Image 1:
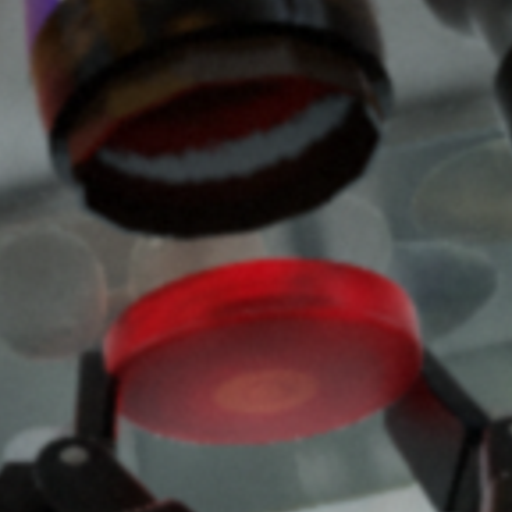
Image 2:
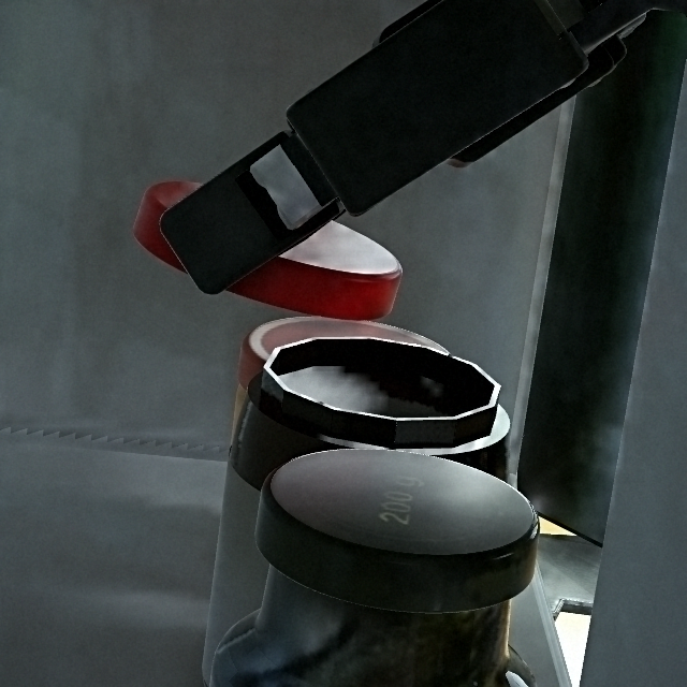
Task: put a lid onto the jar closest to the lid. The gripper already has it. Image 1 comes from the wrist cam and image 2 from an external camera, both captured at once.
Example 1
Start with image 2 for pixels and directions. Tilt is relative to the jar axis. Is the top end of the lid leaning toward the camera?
No

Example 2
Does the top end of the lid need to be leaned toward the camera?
Yes

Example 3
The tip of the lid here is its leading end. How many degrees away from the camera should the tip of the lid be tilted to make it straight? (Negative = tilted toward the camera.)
4°

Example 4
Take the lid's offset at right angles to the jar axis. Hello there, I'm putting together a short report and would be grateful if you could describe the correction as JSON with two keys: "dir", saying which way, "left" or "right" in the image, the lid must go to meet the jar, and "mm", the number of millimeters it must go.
{"dir": "right", "mm": 32}

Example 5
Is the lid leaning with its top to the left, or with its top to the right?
Top to the right
